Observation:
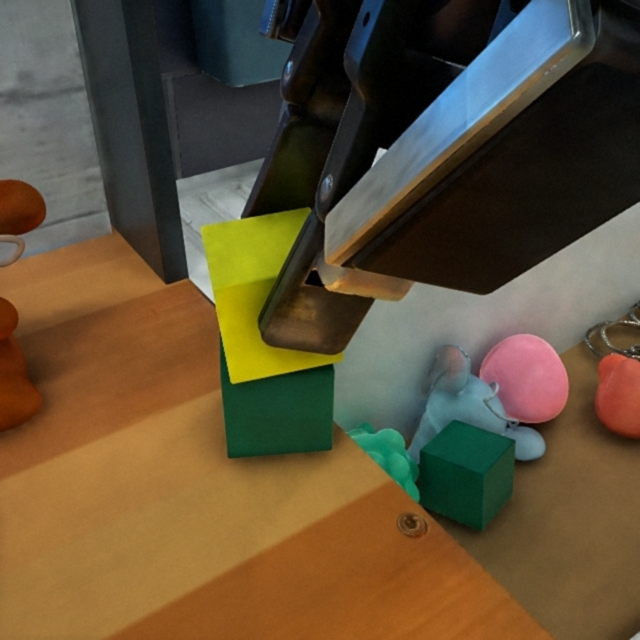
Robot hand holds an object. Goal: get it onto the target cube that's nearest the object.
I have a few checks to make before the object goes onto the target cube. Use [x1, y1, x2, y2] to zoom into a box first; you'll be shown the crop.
[170, 210, 410, 450]
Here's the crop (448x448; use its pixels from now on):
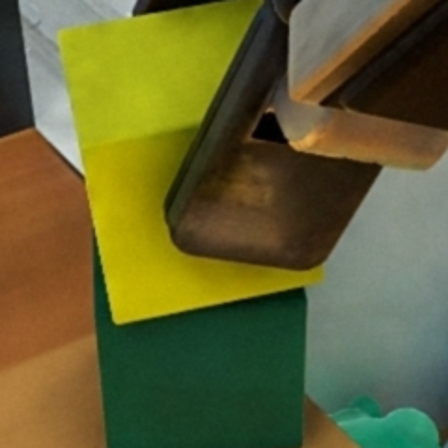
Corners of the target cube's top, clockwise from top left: (90, 191), (282, 179), (309, 300), (92, 316)
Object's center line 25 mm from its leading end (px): (181, 91)
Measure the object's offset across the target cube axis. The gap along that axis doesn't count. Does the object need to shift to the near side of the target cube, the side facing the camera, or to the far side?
far
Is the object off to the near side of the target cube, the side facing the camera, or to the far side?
near
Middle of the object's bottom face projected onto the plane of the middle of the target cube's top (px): (202, 251)
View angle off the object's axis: 52°
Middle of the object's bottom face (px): (201, 240)
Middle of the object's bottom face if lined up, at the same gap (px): (193, 232)
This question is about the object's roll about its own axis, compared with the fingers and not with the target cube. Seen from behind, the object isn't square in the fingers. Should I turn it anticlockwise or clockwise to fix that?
clockwise
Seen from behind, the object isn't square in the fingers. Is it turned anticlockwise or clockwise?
anticlockwise
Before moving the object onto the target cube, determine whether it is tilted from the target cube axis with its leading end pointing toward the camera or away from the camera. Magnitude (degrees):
Away, 1°
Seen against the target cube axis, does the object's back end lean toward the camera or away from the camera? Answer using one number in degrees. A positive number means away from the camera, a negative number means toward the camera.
-1
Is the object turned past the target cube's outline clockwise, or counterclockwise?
counterclockwise
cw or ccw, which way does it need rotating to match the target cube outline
cw
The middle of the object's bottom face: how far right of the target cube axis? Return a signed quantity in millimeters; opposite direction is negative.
1
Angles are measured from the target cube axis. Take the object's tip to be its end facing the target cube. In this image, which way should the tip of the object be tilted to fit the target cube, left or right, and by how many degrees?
Left, 5 degrees
